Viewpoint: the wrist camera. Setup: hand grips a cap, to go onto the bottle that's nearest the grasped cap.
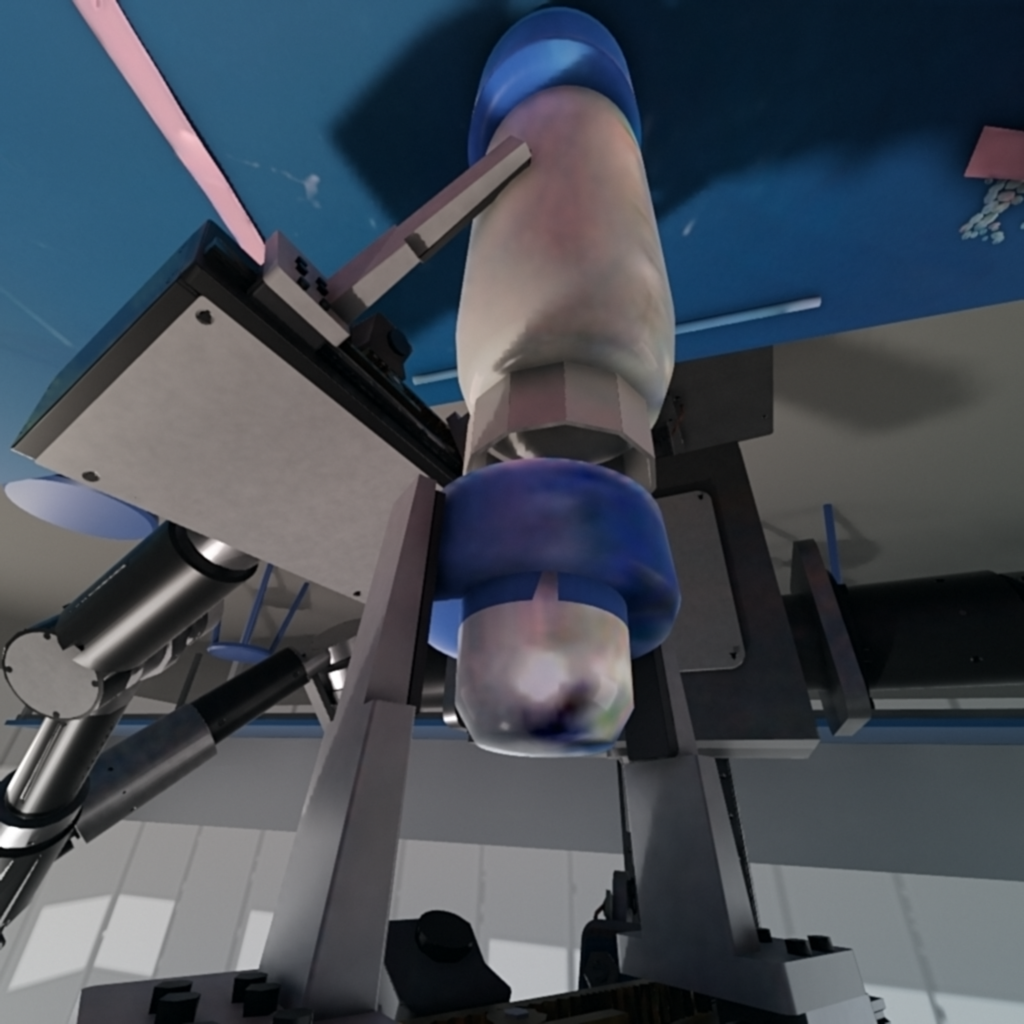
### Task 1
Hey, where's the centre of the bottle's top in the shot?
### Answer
[558, 486]
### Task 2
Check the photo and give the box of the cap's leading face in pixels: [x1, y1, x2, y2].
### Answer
[423, 458, 662, 592]
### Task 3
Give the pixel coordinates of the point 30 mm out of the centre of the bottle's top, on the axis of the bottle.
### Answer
[560, 586]
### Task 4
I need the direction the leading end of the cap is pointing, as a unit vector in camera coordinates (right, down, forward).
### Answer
[0.03, -0.80, 0.60]
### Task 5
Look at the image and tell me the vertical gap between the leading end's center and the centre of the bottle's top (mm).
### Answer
18 mm
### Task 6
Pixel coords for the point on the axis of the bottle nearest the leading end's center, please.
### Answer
[559, 544]
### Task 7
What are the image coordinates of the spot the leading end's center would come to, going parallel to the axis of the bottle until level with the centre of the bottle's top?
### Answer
[541, 480]
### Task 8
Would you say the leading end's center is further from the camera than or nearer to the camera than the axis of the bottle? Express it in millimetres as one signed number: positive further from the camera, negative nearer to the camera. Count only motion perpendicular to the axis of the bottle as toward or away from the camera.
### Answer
-3
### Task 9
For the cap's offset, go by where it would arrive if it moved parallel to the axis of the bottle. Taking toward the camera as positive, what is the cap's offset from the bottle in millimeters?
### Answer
3 mm
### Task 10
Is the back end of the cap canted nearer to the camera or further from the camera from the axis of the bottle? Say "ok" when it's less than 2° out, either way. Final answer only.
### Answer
nearer
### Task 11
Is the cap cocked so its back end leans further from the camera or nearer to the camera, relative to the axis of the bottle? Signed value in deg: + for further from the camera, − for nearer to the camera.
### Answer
-6
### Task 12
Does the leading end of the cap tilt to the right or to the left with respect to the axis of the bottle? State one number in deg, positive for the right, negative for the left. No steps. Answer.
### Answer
-1
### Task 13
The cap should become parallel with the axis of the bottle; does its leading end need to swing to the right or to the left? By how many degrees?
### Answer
right, 1°
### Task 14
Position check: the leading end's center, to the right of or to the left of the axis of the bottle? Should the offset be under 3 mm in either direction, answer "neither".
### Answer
left
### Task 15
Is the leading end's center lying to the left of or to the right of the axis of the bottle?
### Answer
left
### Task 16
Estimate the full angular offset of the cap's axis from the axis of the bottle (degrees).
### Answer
6°
